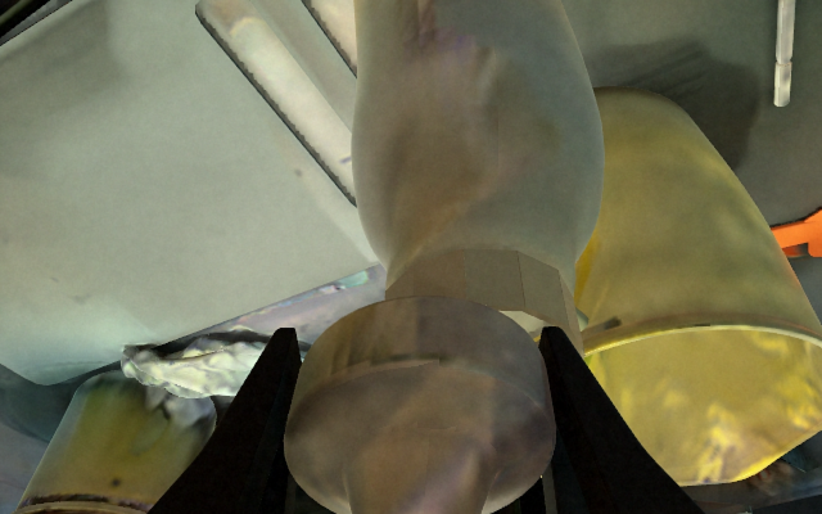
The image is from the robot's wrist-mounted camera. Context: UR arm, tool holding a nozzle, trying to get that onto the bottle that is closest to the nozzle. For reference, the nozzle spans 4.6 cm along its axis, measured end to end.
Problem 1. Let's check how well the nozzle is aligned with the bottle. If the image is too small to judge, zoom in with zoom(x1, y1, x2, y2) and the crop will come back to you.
zoom(170, 14, 670, 514)
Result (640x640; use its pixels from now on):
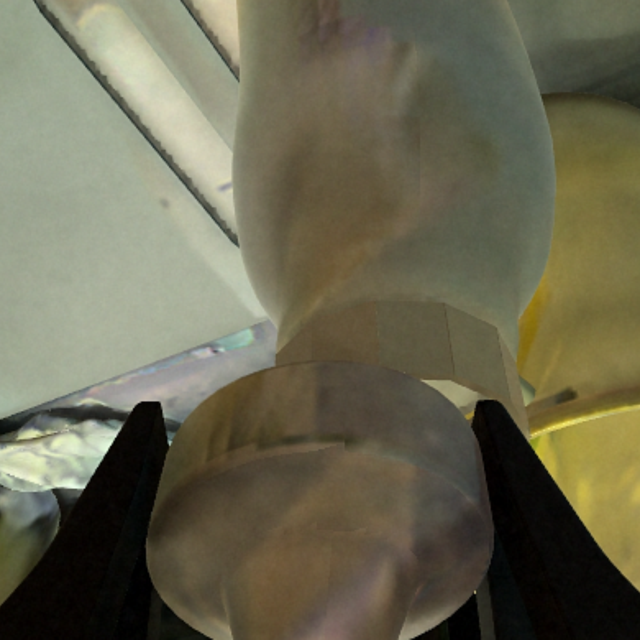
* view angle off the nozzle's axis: 44 degrees

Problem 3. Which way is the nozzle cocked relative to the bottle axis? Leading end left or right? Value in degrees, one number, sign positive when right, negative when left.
-1

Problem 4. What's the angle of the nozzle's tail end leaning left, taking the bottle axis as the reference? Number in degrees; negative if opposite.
-1

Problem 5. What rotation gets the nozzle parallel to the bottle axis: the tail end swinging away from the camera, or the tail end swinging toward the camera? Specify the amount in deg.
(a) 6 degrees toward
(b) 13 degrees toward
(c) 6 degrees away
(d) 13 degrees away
d

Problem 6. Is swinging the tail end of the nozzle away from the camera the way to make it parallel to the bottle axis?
yes
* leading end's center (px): (322, 472)
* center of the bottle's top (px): (398, 452)

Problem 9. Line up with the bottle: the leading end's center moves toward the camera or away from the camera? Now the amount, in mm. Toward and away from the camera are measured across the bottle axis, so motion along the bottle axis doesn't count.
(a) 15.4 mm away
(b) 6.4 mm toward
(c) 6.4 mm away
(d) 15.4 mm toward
c
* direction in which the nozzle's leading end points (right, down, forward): [-0.02, -0.57, 0.82]
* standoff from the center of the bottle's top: 7.0 mm

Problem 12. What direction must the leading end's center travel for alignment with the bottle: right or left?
right

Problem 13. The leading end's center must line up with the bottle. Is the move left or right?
right
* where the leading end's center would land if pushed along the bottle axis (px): (321, 431)
